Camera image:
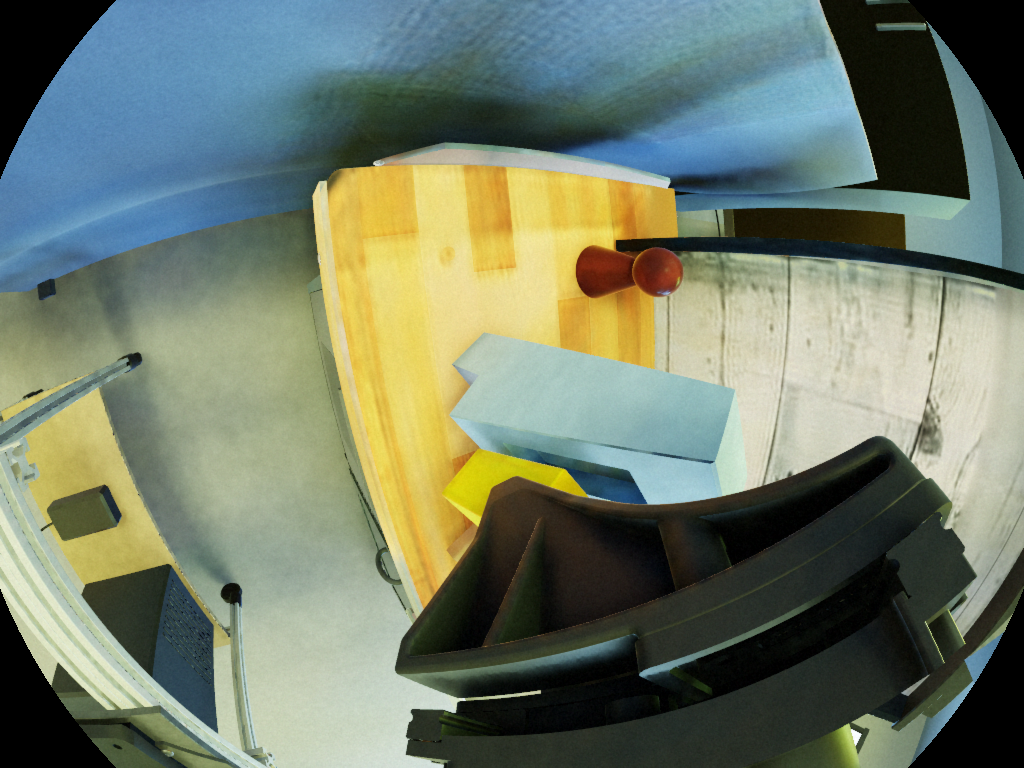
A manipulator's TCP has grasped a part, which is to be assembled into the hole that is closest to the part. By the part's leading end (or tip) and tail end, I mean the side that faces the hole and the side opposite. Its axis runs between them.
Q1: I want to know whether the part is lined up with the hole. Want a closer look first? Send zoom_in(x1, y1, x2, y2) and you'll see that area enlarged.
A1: zoom_in(380, 240, 770, 630)
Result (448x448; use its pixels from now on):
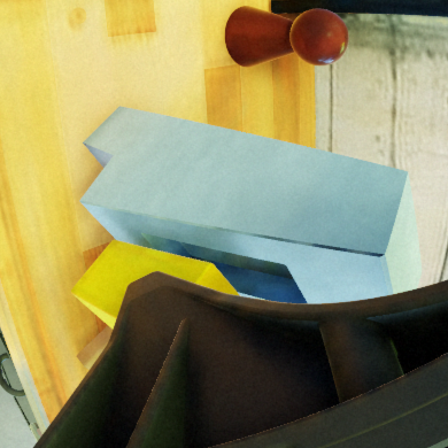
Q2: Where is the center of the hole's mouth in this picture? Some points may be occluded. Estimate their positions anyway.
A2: [222, 271]
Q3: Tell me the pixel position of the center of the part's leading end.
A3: [178, 273]
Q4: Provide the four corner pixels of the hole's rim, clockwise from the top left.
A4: [139, 232], [285, 264], [312, 311], [179, 275]
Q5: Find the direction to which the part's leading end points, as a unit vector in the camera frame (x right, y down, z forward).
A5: [0.59, -0.69, 0.41]
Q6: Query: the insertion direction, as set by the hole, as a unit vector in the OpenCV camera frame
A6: [0.52, -0.74, 0.44]
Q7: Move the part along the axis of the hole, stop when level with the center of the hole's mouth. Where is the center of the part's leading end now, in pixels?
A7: [188, 256]
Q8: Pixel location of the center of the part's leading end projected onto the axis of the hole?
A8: [212, 288]
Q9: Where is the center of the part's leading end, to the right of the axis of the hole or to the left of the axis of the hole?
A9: Left
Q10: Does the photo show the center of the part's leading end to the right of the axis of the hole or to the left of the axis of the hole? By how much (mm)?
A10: Left, 13.3 mm
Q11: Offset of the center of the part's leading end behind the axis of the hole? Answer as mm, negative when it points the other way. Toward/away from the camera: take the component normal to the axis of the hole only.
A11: 4.2
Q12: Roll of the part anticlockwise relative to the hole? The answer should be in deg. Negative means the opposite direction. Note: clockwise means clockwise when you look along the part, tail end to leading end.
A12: 10
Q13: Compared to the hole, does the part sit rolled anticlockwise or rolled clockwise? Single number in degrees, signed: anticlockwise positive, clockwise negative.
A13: 10
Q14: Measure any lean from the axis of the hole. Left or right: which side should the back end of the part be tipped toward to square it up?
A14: Right
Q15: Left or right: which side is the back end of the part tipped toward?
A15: Left
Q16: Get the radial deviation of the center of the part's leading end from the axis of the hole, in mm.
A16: 14.0 mm
